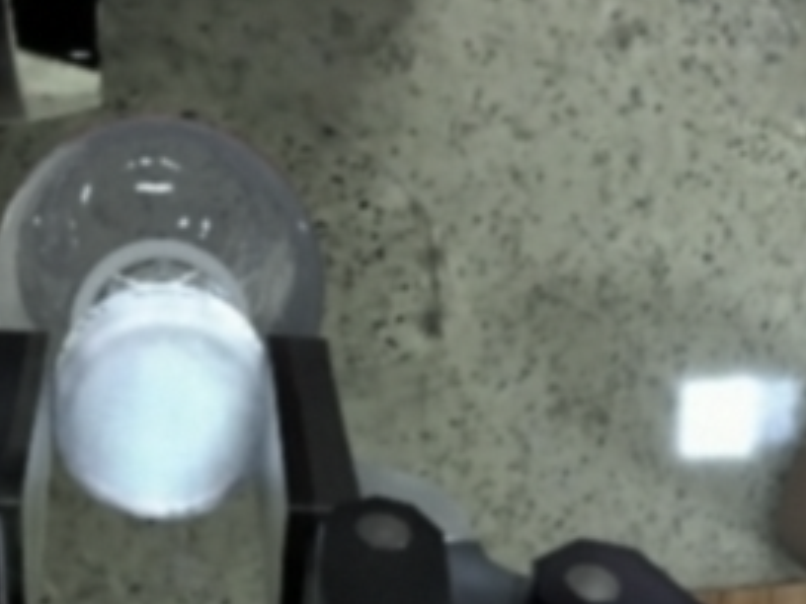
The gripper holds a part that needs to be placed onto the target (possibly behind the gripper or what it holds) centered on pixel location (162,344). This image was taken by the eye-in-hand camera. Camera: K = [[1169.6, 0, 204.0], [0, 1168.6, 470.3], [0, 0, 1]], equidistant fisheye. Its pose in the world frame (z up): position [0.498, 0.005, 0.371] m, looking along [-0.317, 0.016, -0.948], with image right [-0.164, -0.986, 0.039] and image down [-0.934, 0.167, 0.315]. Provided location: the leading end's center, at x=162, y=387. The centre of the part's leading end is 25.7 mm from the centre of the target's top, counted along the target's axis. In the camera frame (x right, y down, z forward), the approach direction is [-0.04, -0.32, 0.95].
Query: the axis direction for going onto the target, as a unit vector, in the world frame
[0.00, 0.00, -1.00]
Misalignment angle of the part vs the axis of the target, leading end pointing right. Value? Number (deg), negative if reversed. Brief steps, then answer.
Leading end at x=162, y=387
10 mm back along its center line: x=161, y=419
If it were straight, that would be at x=162, y=408
The difference has a component of 0.9 px left
At about 8.27 px/mm, that's 0.9 / 8.27 = 0.1 mm
Its rear end leans asin(0.1 / 10) = 1° that way, so its leading end points right
Answer: 1
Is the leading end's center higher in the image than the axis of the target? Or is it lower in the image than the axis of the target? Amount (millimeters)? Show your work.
Leading end at x=162, y=387, target at x=162, y=344
Gap along the axis ≈ 25.7 mm
Pushed straight on, it lands at x=161, y=345
Its miss has a component of 1.3 px down in the image
Scale that way ≈ 6.49 px/mm
Offset = 1.3 / 6.49 = 0.2 mm
Answer: 0.2 mm lower
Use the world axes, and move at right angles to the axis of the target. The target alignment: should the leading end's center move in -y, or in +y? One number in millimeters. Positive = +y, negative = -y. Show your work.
Move right ≈ 0.2 mm, along [-0.16, -0.99, 0.00]
Move down in the image ≈ -0.2 mm, along [-0.99, 0.16, 0.00]
y: 0.2 × -0.99 + -0.2 × 0.16 = -0.2 mm
Answer: -0.2
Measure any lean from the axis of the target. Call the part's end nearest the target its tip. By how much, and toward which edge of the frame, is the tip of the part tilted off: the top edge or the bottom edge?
8° toward the top edge
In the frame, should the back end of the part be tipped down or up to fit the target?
up
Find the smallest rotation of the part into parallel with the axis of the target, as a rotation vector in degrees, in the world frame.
[2, 8, 0]
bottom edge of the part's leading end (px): x=163, y=485
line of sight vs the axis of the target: 12 degrees
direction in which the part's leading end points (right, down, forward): [-0.03, -0.45, 0.89]
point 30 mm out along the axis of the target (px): x=163, y=394
